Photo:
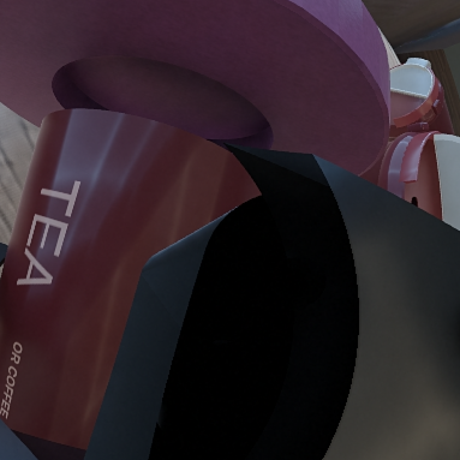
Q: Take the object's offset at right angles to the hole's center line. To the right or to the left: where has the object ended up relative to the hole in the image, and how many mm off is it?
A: To the right, 2 mm

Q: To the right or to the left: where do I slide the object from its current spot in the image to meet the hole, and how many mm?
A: To the left, 2 mm

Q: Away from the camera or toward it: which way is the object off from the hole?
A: toward

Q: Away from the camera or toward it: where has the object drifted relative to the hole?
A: Toward it

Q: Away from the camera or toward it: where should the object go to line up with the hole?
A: Away from it
